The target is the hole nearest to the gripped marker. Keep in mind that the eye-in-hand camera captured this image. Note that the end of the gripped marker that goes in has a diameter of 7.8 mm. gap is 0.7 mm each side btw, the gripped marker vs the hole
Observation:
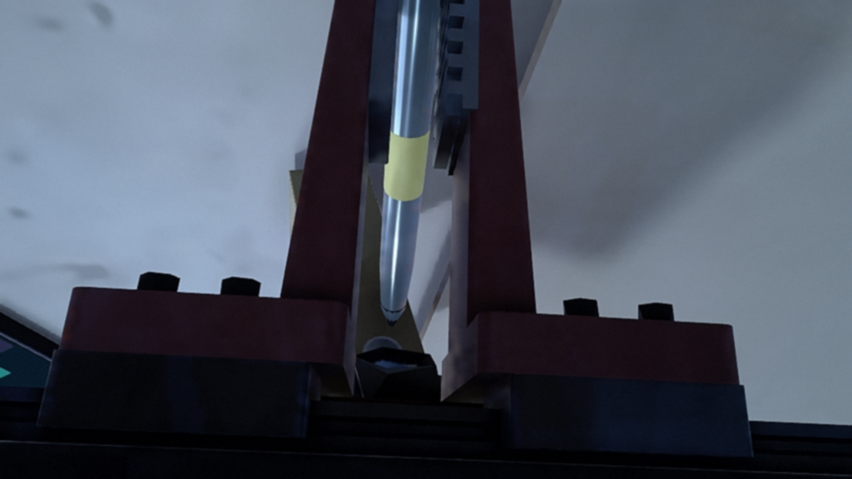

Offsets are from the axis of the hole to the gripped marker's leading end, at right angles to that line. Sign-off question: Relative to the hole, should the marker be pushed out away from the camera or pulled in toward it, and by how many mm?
In toward the camera, 8.2 mm
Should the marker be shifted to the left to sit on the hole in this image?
Yes
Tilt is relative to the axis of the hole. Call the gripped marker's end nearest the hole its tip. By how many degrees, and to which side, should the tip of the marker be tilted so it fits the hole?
3° to the left
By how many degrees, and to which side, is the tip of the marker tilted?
3° to the right
